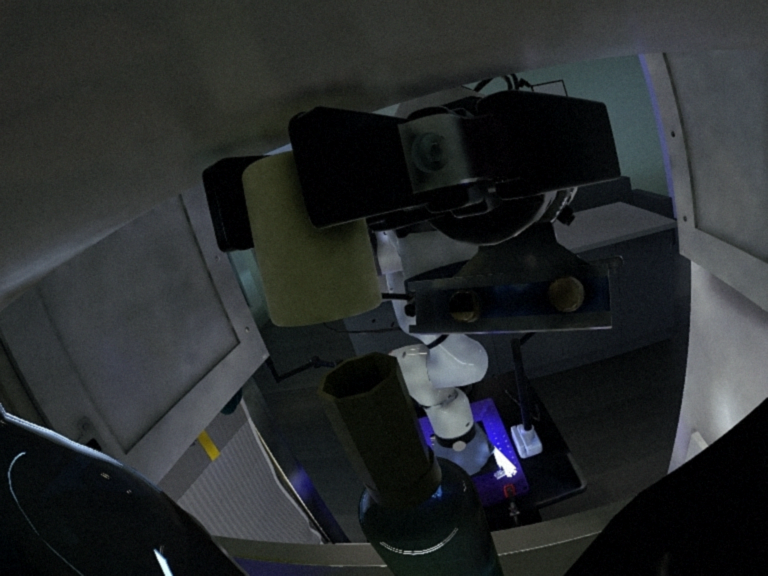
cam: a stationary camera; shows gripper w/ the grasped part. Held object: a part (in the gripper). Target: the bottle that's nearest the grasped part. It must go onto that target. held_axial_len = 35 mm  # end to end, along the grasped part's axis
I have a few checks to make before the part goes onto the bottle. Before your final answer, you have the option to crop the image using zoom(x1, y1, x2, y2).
zoom(210, 160, 470, 420)
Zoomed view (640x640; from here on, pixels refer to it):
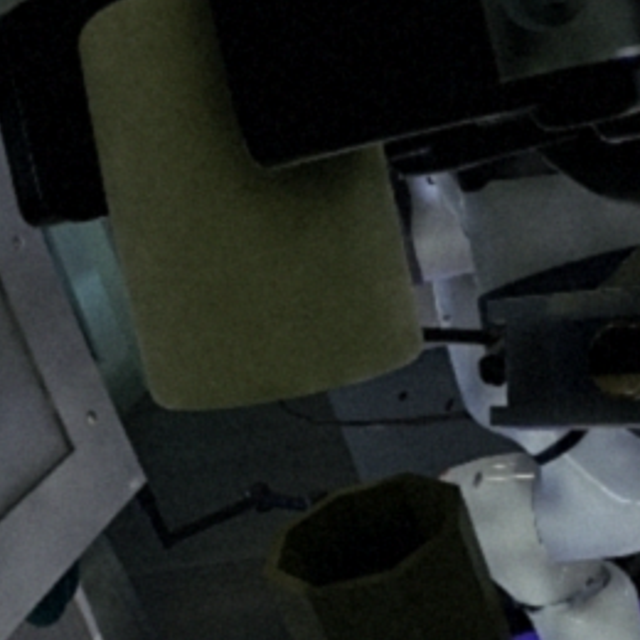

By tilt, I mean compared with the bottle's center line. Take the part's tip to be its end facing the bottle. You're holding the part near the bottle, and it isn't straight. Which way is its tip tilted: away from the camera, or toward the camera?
toward

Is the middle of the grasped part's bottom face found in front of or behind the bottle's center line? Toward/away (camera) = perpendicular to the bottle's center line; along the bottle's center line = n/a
Behind

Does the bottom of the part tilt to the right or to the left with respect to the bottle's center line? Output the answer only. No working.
Left

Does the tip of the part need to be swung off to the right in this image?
Yes.

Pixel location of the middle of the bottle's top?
(362, 529)

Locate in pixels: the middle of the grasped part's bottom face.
(290, 380)

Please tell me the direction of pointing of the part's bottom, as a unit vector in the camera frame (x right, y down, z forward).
[0.17, 0.98, 0.10]

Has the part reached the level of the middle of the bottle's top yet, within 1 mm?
No

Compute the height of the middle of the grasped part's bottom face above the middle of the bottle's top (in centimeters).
1.60

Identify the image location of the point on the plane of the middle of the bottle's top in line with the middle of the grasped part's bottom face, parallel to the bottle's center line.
(348, 526)

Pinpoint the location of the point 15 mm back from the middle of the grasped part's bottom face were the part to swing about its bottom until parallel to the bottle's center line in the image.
(231, 226)
